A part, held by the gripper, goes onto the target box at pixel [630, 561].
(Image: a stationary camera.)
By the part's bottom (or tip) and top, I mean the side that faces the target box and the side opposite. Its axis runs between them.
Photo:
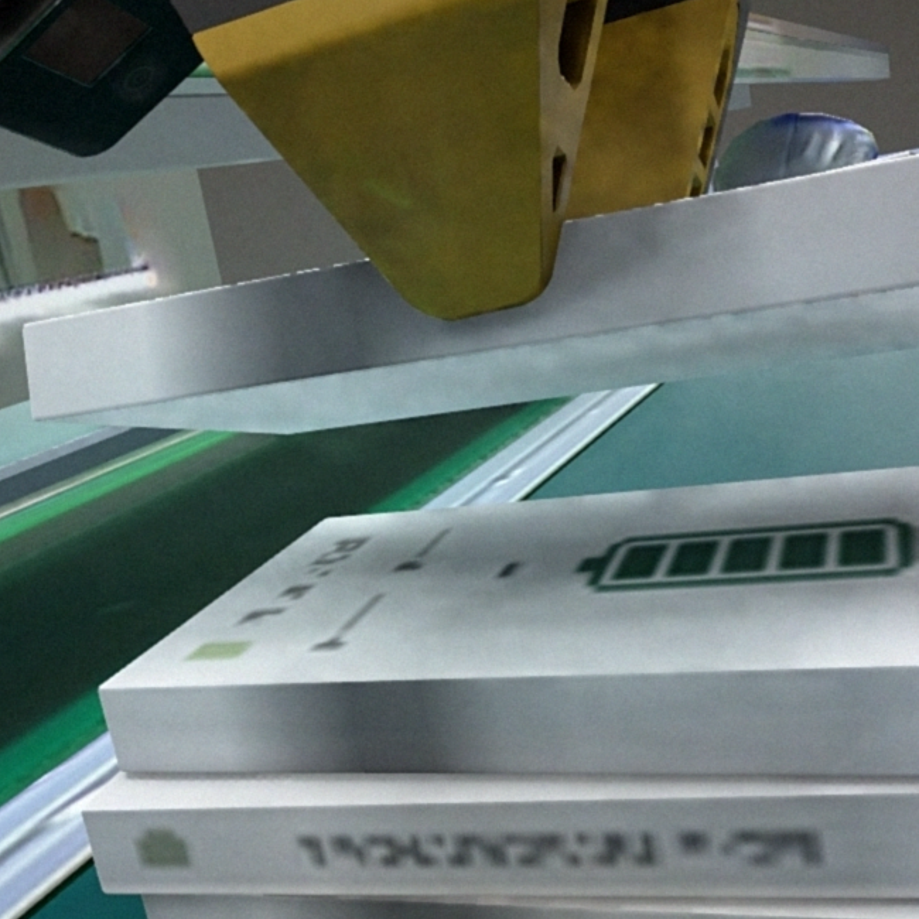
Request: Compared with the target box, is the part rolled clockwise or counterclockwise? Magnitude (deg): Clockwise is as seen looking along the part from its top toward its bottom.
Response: counterclockwise, 2 degrees

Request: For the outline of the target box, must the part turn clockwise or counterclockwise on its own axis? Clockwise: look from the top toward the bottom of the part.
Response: clockwise

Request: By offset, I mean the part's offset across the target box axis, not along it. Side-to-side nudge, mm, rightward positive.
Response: 2.2 mm

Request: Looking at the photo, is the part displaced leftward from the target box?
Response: Yes

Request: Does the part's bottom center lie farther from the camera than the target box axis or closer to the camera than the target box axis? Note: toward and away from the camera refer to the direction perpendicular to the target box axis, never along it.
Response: farther

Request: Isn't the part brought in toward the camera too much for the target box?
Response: No

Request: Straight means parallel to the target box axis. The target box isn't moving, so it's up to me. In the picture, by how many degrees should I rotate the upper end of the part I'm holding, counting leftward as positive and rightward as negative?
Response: 2°

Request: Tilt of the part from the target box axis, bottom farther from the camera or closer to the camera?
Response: closer

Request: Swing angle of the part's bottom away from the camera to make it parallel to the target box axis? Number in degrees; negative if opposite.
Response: 14

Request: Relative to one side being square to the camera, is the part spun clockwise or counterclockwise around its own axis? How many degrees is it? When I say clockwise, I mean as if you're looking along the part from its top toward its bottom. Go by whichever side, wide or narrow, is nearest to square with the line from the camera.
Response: clockwise, 11 degrees
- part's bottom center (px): (586, 371)
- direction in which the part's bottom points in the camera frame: [0.11, 0.99, 0.01]
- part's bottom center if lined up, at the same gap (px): (603, 375)
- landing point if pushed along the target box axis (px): (613, 552)
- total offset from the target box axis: 6.1 mm
